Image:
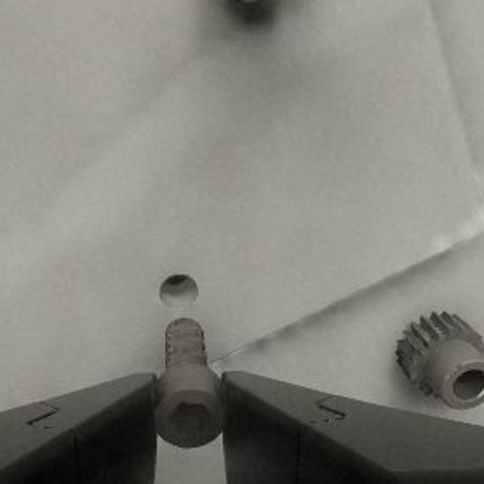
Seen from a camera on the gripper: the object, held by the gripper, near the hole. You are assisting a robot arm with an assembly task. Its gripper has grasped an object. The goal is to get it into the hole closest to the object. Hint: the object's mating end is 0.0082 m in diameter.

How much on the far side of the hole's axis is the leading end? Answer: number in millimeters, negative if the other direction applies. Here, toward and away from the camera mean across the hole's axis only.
+2
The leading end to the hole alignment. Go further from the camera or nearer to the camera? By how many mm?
2 mm nearer
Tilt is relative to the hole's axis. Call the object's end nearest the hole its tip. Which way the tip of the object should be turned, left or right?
It should be turned to the left.
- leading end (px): (184, 334)
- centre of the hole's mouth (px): (178, 292)
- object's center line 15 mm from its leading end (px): (187, 374)
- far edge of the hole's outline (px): (182, 308)
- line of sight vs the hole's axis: 27 degrees
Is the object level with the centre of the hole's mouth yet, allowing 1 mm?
no
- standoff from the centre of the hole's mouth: 17 mm
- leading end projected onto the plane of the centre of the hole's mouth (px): (176, 299)
